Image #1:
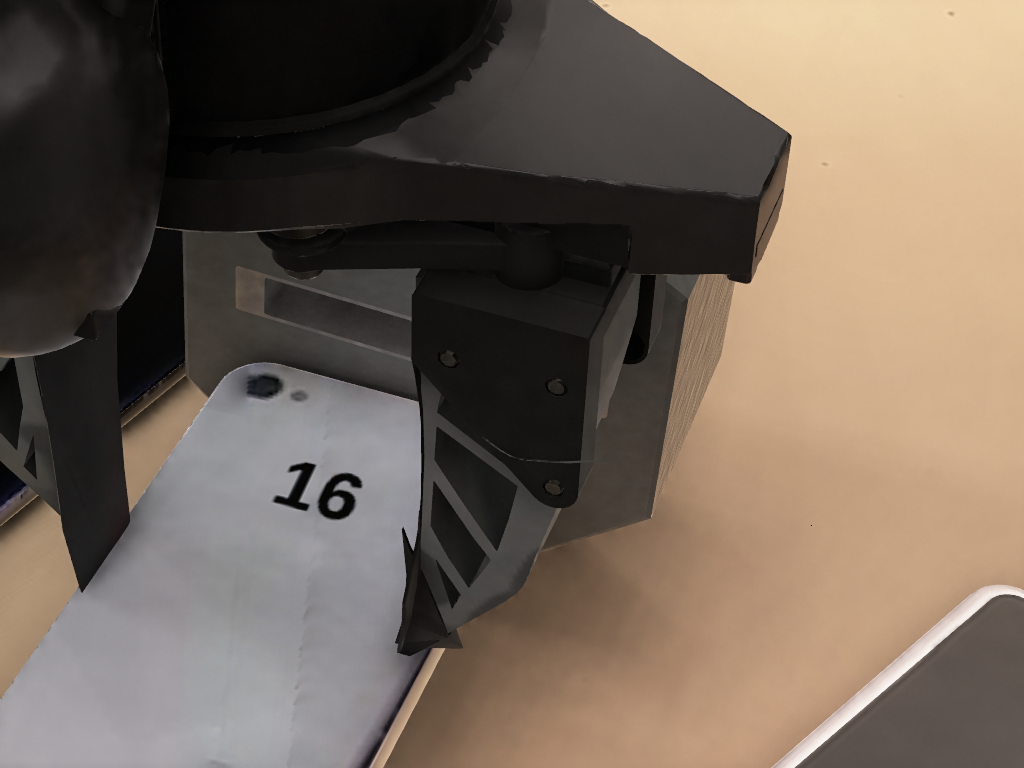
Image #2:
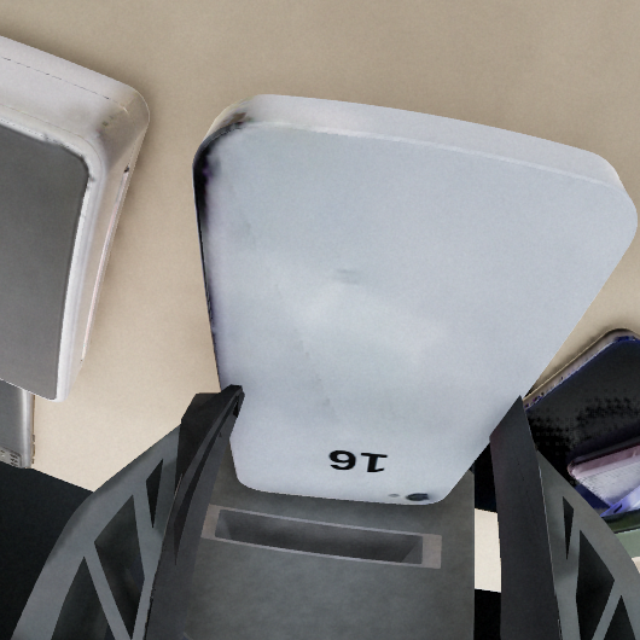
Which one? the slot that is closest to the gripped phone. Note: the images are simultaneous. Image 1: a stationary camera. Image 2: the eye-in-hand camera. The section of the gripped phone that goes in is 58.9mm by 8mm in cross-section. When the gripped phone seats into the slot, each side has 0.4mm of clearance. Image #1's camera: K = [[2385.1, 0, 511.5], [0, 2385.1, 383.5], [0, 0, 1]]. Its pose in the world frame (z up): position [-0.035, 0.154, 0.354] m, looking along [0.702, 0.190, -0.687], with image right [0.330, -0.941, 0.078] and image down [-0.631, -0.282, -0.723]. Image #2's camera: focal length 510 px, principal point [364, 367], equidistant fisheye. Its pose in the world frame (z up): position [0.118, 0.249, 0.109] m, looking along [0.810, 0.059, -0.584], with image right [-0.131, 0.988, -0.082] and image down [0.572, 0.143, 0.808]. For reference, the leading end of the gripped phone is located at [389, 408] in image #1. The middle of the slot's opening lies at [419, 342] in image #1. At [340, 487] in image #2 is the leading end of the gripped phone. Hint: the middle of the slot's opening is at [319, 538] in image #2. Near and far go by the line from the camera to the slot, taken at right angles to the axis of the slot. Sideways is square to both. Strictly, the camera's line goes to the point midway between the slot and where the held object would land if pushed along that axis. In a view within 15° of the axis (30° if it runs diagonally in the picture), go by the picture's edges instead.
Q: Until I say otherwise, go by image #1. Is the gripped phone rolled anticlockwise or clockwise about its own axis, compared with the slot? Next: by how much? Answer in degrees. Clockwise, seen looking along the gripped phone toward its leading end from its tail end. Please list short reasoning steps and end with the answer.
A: Across its leading end, its midline runs from [260, 372] to [522, 444]
Matched to the slot, that would run from [260, 367] to [521, 449]
So it's rolled about 3° anticlockwise
=> Anticlockwise, 3 deg
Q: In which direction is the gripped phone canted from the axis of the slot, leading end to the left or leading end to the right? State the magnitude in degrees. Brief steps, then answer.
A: Leading end at [389, 408]
50 mm back along its center line: [276, 597]
If it were straight, that would be at [279, 599]
The difference has a component of 3.9 px to the left
At about 6.01 px/mm, that's 3.9 / 6.01 = 0.6 mm
Its tail end leans asin(0.6 / 50) = 1° that way, so its leading end points to the right
=> Right, 1 deg
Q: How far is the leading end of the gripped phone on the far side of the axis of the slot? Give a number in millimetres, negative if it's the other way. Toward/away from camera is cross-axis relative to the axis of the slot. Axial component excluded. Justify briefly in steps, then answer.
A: Image #1: leading end at [389, 408], slot at [419, 342]
Image #2: leading end at [340, 487], slot at [319, 538]
Let g be the gap along the axis, d the offset away from image #1's camera, and s the offset to the right in image #1
s ≈ 1.2 mm
In image #1 it looks 13.1 mm out along the axis: 0.71 g + 0.7 d = 13.1
In image #2 it looks 16.1 mm out along the axis: 0.28 g + 0.93 d + 0.25 s = 16.1
Solving: g = 2.4 mm, d = 16.3 mm
=> 16.3
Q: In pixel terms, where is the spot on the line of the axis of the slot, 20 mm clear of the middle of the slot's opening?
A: [378, 414]
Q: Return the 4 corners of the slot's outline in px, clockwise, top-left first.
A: [264, 277], [581, 371], [576, 407], [264, 314]
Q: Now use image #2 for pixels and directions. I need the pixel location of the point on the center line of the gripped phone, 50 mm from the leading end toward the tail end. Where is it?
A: [364, 400]
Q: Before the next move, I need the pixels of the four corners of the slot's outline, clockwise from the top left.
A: [219, 508], [423, 535], [421, 564], [214, 537]
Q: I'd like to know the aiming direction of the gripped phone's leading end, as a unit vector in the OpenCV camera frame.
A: [-0.14, 0.56, 0.81]
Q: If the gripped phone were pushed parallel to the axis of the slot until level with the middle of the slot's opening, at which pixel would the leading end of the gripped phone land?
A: [339, 490]
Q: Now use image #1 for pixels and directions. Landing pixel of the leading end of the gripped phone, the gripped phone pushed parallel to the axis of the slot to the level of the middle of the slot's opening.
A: [394, 399]
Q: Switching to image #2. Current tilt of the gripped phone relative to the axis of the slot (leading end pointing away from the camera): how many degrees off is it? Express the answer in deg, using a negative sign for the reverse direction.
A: 0
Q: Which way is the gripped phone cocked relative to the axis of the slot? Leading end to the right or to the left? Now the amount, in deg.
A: Left, 1 deg
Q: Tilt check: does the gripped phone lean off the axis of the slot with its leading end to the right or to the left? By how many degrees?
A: Left, 1 deg
